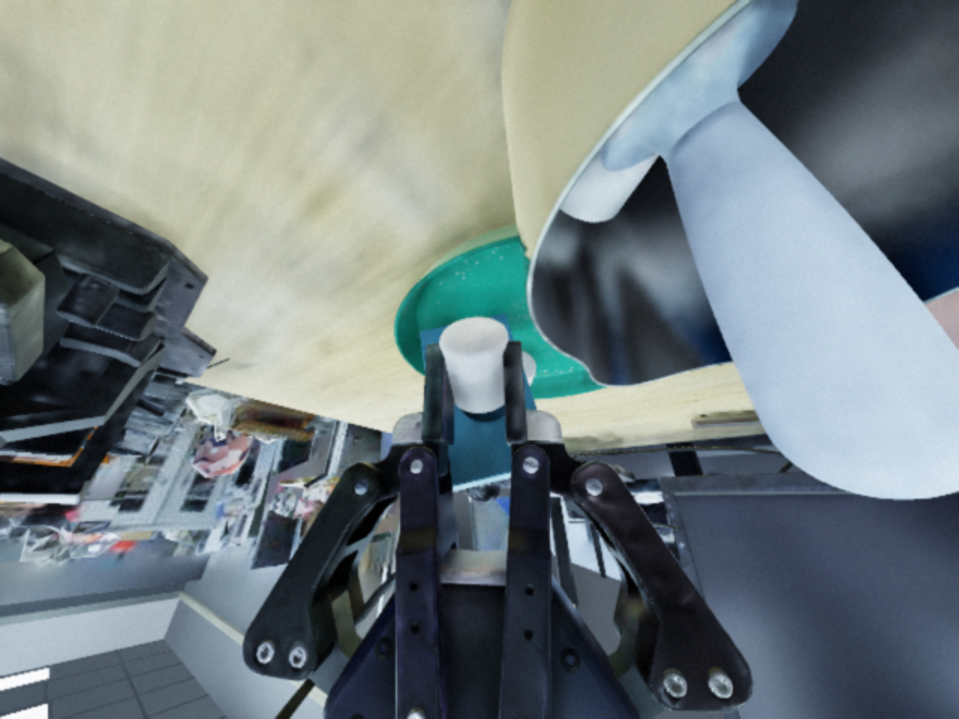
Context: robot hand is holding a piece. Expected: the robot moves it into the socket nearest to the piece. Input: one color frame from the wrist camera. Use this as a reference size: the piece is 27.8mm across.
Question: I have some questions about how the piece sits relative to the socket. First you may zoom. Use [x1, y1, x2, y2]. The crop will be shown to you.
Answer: [400, 290, 580, 470]
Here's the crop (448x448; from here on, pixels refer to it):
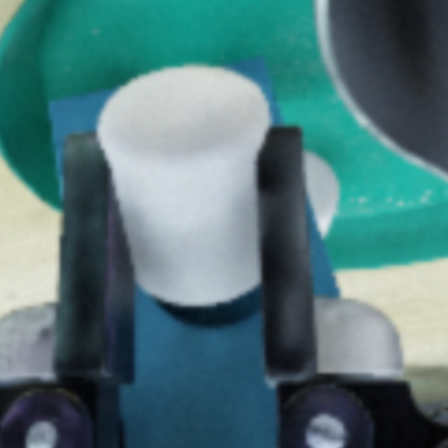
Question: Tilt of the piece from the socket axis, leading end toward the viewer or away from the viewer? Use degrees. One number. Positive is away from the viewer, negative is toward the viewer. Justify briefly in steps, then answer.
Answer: Leading end at [202, 251]
30 mm back along its center line: [183, 119]
If it were straight, that would be at [191, 174]
The difference has a component of 62.9 px away from the viewer
At about 5.68 px/mm, that's 62.9 / 5.68 = 11.1 mm
Its rear end leans asin(11.1 / 30) = 22° that way, so its leading end points toward the viewer
Final answer: -22
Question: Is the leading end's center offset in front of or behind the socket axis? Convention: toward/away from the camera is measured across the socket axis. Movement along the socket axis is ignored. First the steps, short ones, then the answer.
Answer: Leading end at [202, 251], socket at [212, 257]
Gap along the axis ≈ 24.2 mm
Pushed straight in, it lands at [208, 293]
Its miss has a component of 35.3 px toward the viewer
Scale that way ≈ 4.37 px/mm
Offset = 35.3 / 4.37 = 8.1 mm
Final answer: in front
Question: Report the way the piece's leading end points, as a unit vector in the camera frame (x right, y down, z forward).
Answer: [0.10, 0.76, 0.64]
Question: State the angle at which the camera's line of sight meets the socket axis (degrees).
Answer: 21 degrees
